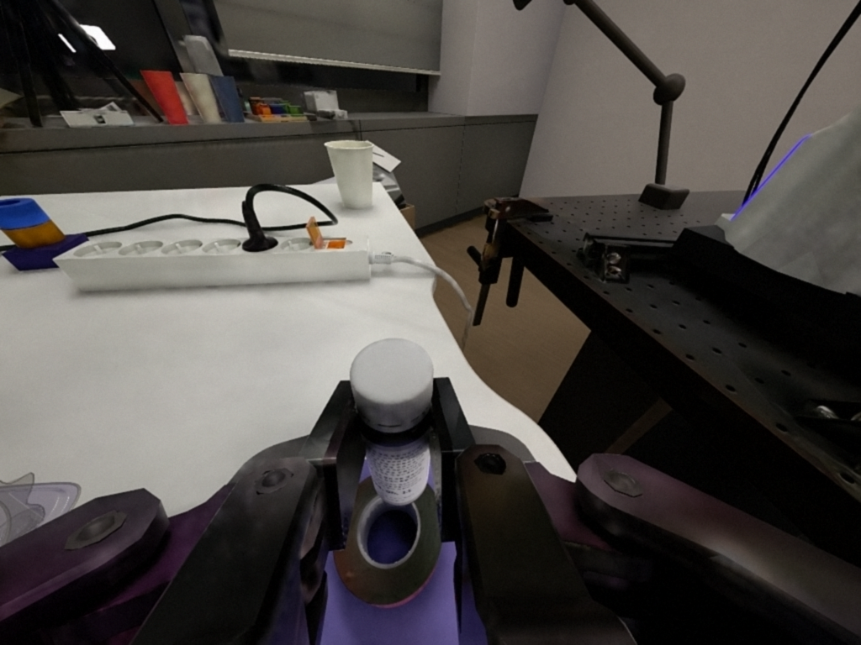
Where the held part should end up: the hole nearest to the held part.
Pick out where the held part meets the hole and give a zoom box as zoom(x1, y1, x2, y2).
zoom(190, 270, 510, 590)
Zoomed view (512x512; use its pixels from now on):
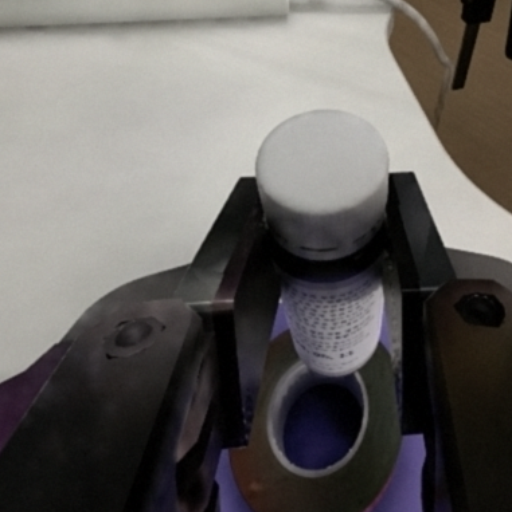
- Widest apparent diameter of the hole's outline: 112 px
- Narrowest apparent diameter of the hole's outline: 90 px
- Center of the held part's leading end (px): (337, 329)
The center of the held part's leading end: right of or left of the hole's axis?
Right
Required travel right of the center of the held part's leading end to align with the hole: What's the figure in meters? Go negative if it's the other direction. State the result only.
-0.0086
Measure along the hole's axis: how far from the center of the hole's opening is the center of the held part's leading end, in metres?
Can't tell exactly when looking along the axis: probably 0.0140 to 0.0320 m. A look from the side would help.
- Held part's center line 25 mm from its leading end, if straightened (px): (334, 289)
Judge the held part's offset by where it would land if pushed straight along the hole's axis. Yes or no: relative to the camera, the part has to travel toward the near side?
Yes
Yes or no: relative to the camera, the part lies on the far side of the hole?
Yes
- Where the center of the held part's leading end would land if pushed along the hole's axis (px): (340, 362)
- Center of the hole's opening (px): (318, 409)
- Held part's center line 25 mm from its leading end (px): (334, 293)
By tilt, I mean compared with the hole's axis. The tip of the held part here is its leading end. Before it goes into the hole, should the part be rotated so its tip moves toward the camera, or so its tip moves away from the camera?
It should be rotated so its tip moves toward the camera.
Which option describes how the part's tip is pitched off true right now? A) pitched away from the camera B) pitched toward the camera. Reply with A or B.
A
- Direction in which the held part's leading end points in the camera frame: [-0.04, 0.74, 0.67]
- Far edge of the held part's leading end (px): (330, 288)
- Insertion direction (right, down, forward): [-0.04, 0.76, 0.65]
